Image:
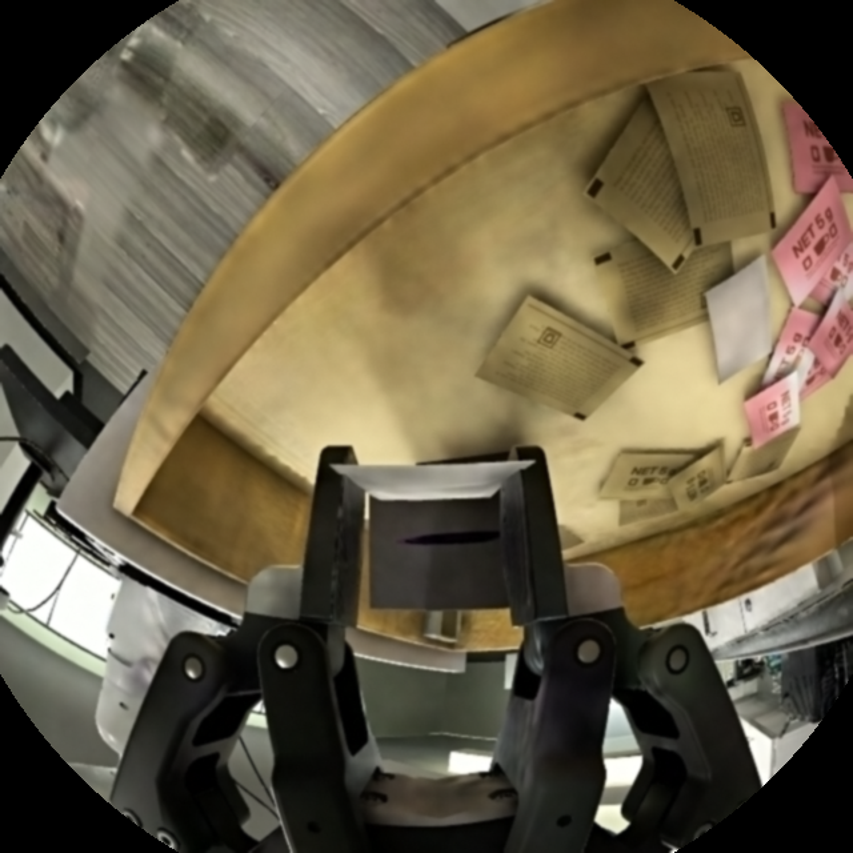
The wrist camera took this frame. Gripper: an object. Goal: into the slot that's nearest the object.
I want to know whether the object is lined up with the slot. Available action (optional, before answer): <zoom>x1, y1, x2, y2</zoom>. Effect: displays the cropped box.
<zoom>250, 350, 550, 650</zoom>
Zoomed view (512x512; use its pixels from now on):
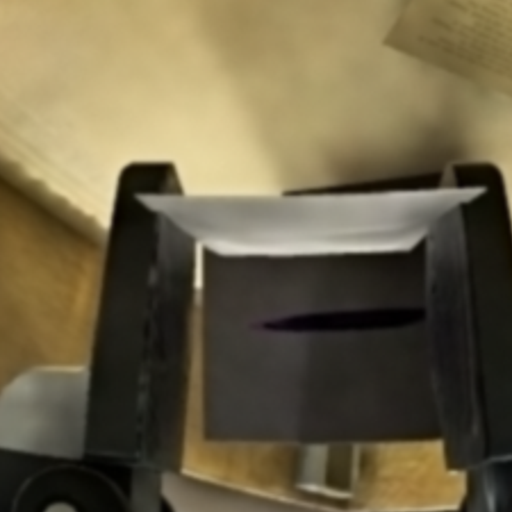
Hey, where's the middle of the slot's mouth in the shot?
(348,320)
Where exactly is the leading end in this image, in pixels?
(317,253)
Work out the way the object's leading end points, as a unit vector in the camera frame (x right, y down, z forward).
[0.05, 0.31, 0.95]
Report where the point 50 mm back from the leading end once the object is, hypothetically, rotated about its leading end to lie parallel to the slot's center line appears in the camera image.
(200,181)
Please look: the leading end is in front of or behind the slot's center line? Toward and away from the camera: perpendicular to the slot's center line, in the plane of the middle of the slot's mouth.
Behind
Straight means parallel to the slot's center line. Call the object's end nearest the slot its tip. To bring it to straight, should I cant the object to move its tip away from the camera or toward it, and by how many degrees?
Tip toward the camera, 16°
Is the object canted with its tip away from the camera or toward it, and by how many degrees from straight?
Tip away from the camera, 16°
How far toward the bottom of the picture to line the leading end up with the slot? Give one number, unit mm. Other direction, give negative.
+10.3
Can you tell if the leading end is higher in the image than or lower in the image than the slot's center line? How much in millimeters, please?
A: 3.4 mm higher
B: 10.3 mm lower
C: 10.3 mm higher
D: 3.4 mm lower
C
